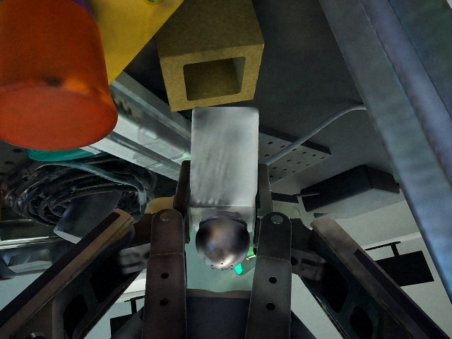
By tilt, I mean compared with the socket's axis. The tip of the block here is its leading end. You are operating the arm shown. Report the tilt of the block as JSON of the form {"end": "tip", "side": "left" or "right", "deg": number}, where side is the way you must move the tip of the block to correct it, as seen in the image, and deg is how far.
{"end": "tip", "side": "left", "deg": 11.0}
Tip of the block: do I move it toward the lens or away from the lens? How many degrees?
Toward the lens, 13.9°
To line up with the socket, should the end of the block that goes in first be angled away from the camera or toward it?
toward
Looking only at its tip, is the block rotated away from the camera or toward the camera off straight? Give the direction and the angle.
Away from the camera, 13.9°
